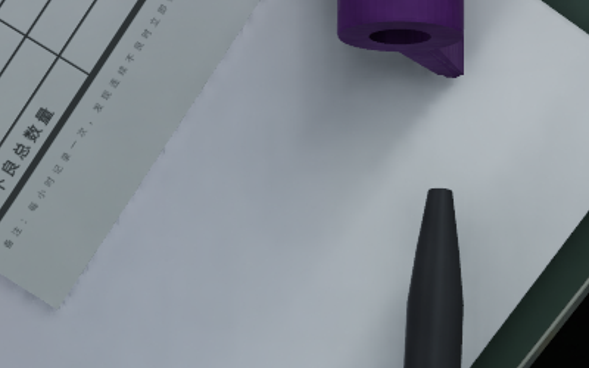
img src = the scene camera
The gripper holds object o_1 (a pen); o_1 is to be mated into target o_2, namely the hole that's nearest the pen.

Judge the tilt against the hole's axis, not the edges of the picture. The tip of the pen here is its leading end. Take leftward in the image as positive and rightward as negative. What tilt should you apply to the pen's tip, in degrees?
2°
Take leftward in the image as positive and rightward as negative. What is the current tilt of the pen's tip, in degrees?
-2°
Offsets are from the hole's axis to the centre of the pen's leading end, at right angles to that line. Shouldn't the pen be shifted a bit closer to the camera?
No
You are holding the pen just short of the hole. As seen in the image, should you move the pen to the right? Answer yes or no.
No
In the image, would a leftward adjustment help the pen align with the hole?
Yes
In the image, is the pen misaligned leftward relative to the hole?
No
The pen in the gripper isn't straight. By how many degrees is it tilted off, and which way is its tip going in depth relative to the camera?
3°, tip away from the camera
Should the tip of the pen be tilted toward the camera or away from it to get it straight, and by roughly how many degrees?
Toward the camera, 3°
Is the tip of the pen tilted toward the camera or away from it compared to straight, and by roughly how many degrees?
Away from the camera, 3°
